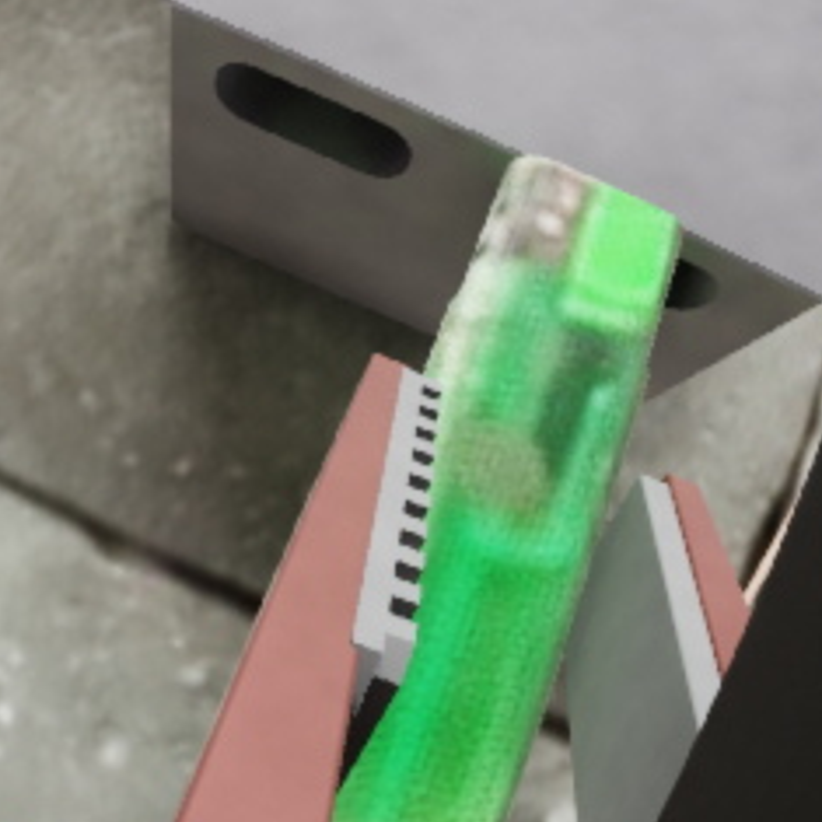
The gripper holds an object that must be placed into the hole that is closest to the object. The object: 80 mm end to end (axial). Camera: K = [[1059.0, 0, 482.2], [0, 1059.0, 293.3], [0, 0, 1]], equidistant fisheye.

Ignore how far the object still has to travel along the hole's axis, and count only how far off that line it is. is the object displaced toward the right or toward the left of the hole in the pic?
toward the left
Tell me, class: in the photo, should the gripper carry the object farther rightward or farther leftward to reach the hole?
It should carry it farther rightward.
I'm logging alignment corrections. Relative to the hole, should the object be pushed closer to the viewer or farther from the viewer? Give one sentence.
It should be pushed farther from the viewer.
